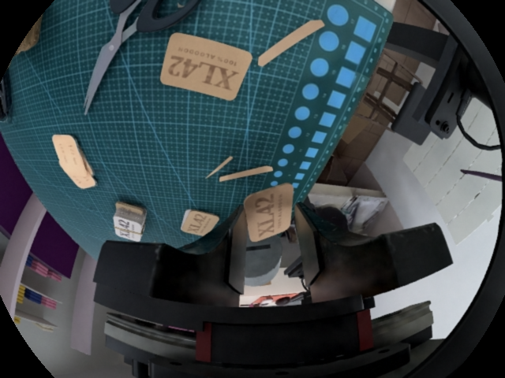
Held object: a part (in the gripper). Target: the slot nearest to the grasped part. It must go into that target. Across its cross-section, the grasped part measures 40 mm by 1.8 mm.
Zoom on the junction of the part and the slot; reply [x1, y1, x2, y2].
[210, 160, 350, 300]
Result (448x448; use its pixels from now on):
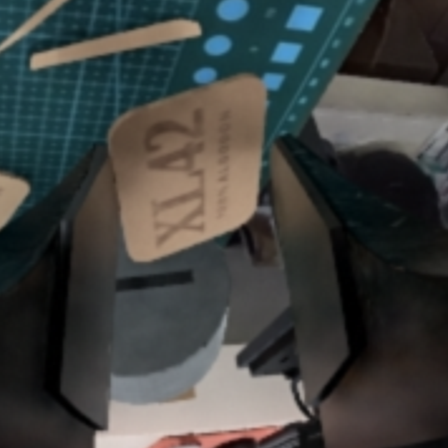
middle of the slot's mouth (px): [132, 283]
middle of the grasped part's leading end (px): [193, 242]
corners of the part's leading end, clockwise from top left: [139, 259], [243, 220], [246, 224], [141, 264]
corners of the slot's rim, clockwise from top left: [70, 283], [193, 269], [195, 282], [71, 296]
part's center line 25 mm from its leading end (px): [192, 189]
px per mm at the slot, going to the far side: 2.6
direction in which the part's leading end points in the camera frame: [0.09, 0.74, 0.66]
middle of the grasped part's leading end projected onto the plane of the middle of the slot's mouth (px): [193, 288]

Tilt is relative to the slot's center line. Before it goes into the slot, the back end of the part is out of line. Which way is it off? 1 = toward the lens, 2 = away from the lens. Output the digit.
2

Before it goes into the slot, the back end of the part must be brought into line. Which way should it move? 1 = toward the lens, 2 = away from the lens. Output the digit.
1

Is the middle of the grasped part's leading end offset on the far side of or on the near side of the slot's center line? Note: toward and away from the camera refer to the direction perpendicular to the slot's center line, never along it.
near side

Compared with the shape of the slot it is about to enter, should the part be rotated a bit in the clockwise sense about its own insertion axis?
Yes

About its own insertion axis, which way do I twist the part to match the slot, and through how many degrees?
Clockwise, through 16 degrees.

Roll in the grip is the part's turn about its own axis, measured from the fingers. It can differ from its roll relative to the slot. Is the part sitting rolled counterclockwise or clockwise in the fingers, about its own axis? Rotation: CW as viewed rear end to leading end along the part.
counterclockwise
